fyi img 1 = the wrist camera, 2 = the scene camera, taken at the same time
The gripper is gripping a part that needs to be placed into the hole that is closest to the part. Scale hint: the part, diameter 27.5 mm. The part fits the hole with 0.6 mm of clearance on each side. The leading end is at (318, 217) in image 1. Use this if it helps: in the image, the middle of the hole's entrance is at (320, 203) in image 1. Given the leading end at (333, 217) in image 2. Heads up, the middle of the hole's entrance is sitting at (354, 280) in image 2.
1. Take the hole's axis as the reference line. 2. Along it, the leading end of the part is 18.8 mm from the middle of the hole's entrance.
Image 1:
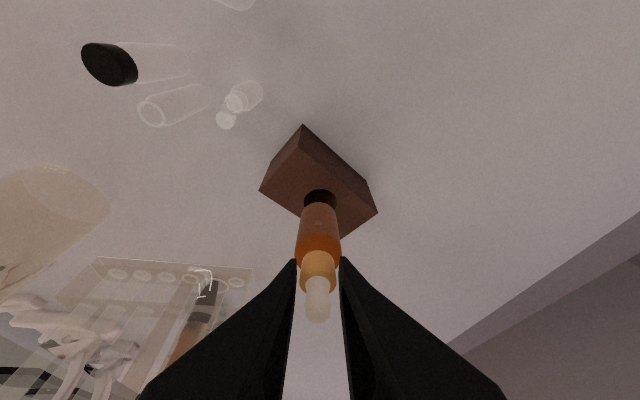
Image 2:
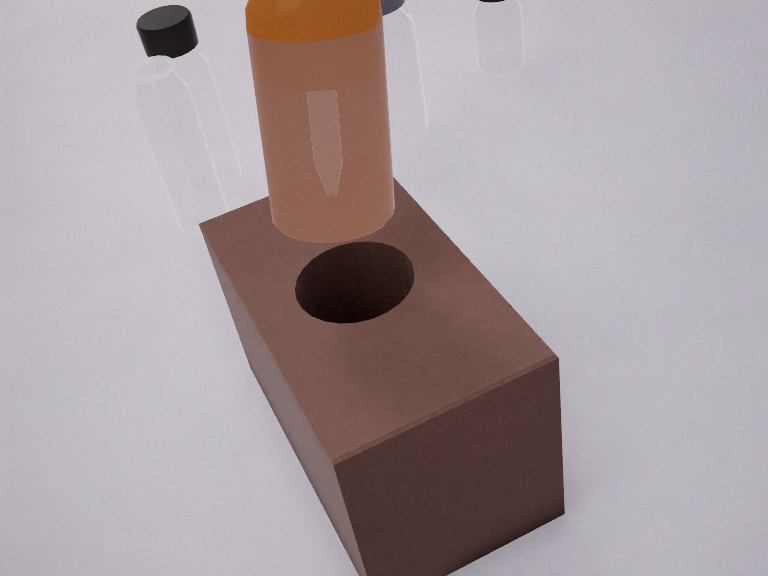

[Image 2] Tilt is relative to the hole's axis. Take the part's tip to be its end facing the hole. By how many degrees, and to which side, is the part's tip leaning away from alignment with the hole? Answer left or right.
6.8 degrees, left
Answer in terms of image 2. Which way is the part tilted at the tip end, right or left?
Left
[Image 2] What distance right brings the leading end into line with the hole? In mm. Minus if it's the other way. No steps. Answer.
+1
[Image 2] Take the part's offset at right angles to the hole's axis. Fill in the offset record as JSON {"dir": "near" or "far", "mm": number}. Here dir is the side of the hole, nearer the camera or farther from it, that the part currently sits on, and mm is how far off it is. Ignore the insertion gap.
{"dir": "far", "mm": 1}
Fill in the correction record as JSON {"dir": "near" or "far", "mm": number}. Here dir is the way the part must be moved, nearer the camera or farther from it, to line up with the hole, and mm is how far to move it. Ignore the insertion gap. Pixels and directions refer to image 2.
{"dir": "near", "mm": 1}
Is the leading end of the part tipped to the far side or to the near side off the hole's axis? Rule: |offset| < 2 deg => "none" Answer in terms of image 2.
near side
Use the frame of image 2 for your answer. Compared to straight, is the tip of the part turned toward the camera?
Yes
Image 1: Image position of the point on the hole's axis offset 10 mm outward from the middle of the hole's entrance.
(320, 210)
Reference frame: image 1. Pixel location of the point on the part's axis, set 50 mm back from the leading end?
(318, 260)
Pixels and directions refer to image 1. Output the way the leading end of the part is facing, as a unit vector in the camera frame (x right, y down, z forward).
[0.00, -0.40, 0.92]
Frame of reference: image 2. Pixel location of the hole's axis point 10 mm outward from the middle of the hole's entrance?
(347, 248)
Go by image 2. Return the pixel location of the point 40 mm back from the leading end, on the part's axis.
(316, 40)
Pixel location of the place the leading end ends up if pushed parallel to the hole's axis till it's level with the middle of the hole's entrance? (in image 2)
(348, 278)
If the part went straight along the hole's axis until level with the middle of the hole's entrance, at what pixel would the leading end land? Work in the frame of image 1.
(318, 202)
